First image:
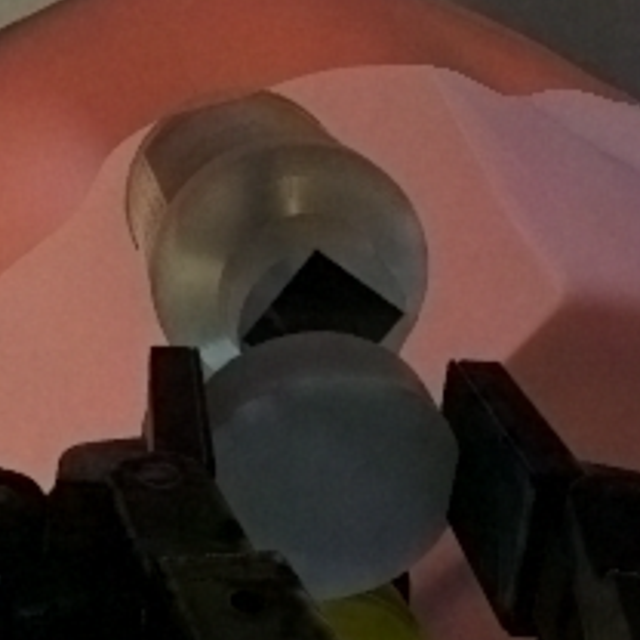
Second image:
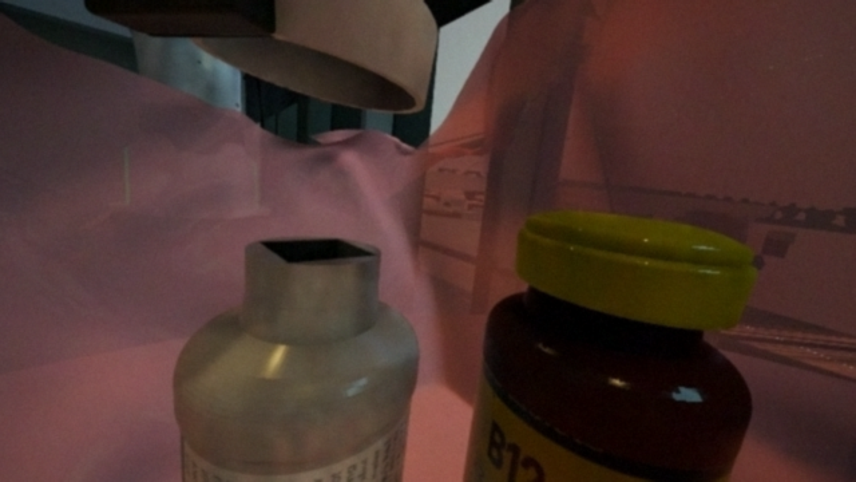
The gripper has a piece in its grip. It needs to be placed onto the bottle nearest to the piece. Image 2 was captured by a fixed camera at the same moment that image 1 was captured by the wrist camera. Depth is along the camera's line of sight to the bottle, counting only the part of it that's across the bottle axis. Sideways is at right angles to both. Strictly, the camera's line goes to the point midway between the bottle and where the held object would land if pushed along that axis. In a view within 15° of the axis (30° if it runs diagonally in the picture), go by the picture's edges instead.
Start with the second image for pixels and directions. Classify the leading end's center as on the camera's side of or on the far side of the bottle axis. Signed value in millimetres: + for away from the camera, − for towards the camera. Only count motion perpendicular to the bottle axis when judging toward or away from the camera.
-12

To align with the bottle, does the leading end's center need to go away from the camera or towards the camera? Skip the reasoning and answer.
away

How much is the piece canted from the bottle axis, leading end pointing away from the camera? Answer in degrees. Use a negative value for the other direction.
4

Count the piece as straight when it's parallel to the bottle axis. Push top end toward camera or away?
away

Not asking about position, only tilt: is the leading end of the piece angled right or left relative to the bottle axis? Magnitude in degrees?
left, 4°

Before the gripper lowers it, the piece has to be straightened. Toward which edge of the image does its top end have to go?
Left
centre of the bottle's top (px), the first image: (323, 326)
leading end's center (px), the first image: (306, 445)
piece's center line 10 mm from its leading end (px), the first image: (321, 485)
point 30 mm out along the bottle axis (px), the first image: (373, 399)
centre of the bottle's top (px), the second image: (318, 248)
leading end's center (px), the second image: (321, 81)
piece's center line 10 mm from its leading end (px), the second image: (329, 21)
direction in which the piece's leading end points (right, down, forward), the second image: [-0.20, 0.96, 0.21]
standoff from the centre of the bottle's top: 34 mm
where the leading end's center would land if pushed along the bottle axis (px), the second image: (313, 261)
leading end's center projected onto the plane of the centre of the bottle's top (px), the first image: (260, 355)
